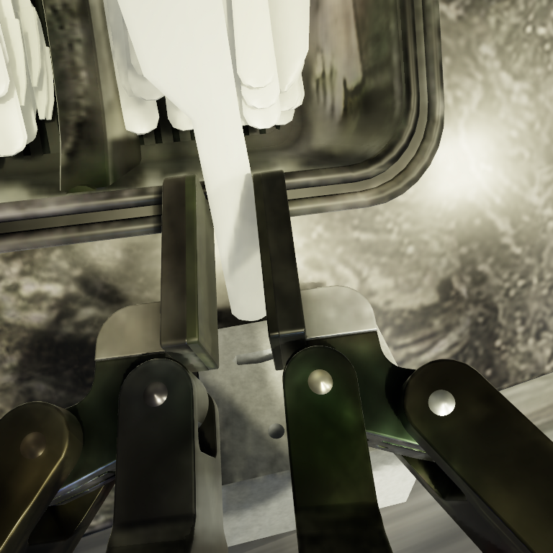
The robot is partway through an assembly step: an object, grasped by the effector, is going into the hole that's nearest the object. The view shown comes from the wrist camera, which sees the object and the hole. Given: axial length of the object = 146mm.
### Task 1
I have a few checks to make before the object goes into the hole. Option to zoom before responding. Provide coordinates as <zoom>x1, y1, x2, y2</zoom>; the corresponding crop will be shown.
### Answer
<zoom>120, 160, 390, 430</zoom>
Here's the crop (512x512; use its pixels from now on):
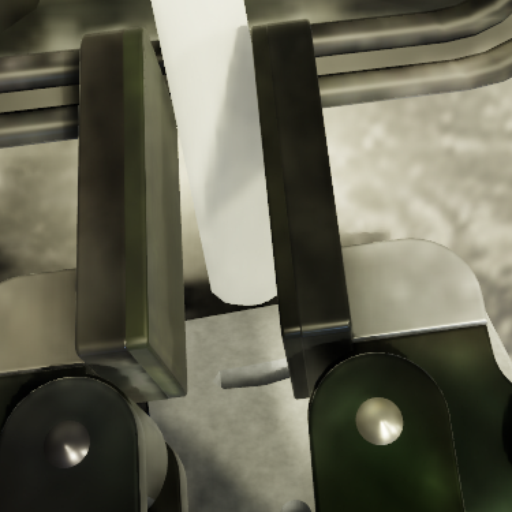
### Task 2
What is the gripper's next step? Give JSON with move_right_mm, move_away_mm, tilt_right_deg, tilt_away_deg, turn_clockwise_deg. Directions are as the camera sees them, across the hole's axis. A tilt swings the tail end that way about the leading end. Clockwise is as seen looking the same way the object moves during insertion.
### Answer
{"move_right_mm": -0.4, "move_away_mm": 0.0, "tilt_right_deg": 6, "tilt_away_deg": 8, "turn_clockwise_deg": 0}
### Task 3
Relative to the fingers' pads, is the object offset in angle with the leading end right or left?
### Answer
right
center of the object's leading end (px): [259, 300]
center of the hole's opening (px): [260, 374]
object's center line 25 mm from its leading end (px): [234, 198]
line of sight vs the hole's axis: 37°
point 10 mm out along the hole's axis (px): [258, 337]
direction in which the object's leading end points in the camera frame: [0.10, 0.62, 0.78]
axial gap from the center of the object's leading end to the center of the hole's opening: 19 mm
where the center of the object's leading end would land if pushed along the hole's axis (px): [262, 374]
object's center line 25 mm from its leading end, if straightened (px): [253, 179]
